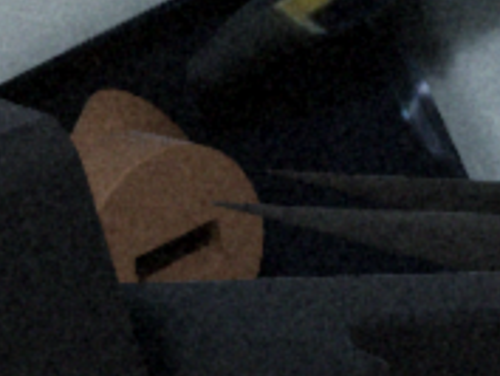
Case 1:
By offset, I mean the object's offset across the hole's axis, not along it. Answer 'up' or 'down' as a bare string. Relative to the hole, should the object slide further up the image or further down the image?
down

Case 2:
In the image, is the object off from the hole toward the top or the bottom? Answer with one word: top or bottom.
top

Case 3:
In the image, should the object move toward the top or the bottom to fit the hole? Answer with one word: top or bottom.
bottom

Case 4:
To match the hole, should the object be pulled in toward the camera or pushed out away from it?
Pushed out

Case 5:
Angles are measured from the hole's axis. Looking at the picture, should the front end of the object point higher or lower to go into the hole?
higher

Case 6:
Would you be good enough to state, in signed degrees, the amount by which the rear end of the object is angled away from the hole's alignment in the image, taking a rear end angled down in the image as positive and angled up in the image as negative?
-5°

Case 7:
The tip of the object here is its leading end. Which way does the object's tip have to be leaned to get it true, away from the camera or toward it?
Away

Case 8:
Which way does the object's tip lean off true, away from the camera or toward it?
Toward

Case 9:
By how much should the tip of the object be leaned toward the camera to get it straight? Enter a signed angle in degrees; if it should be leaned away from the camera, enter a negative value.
-6°
